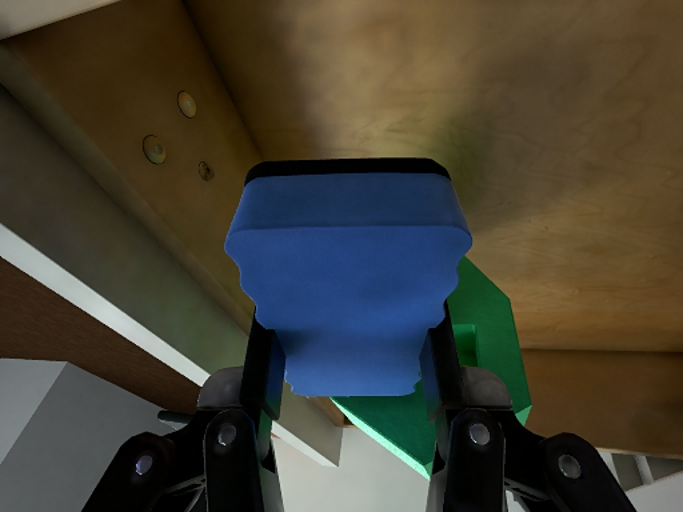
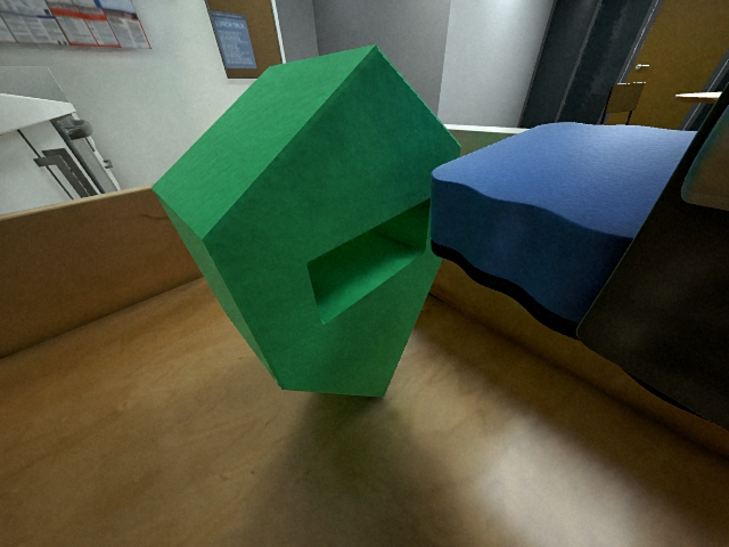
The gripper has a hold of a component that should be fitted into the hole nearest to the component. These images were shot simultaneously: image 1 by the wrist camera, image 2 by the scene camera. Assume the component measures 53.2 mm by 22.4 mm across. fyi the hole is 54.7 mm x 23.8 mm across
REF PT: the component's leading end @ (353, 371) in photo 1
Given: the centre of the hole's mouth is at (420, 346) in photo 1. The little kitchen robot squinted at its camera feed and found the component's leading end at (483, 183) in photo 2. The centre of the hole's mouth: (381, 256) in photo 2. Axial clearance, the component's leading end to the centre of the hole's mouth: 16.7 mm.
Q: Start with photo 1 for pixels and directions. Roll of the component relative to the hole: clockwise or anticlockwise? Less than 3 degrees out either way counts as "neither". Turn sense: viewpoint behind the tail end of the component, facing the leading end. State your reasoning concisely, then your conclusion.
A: Across its leading end, its midline runs from (303, 371) to (402, 371)
Matched to the hole, that would run from (304, 366) to (402, 376)
So it's rolled about 6° anticlockwise
Final answer: Anticlockwise
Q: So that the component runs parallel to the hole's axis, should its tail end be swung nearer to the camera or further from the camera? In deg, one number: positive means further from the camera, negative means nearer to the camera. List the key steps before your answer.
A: If it were straight, the component would be seen about 26° from end-on
It's seen about 20° from end-on
Its tail end leans 26 - 20 = 6° nearer to the camera, so its leading end points further from the camera
Final answer: 6
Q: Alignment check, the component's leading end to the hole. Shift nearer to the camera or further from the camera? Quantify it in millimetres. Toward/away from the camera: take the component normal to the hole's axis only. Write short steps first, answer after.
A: Photo 1: leading end at (353, 371), hole at (420, 346)
Photo 2: leading end at (483, 183), hole at (381, 256)
Let g be the gap along the axis, d the offset away from photo 1's camera, and s the offset to the right in photo 1
s ≈ -34.3 mm
In photo 1 it looks -4.3 mm out along the axis: 0.43 g + 0.88 d + 0.19 s = -4.3
In photo 2 it looks 18.4 mm out along the axis: 0.83 g + 0.52 d - 0.22 s = 18.4
Solving: g = 16.6 mm, d = -5.6 mm
Final answer: 5.6 mm further
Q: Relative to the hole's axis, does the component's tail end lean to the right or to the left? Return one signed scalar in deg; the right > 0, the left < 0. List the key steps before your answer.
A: Leading end at (353, 371)
50 mm back along its center line: (350, 317)
If it were straight, that would be at (316, 316)
The difference has a component of 31.8 px to the right
At about 2.88 px/mm, that's 31.8 / 2.88 = 11.0 mm
Its tail end leans asin(11.0 / 50) = 13° that way, so its leading end points to the left
Final answer: 13
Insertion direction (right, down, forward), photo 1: [0.28, 0.63, 0.73]
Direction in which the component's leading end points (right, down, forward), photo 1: [0.04, 0.63, 0.78]
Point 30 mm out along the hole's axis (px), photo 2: (466, 297)
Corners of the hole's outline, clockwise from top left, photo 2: (306, 262), (431, 197), (425, 252), (322, 326)
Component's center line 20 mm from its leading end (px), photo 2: (551, 202)
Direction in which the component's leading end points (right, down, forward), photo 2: [-0.51, -0.50, 0.70]
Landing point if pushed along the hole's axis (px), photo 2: (436, 174)
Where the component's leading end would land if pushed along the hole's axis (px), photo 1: (361, 384)
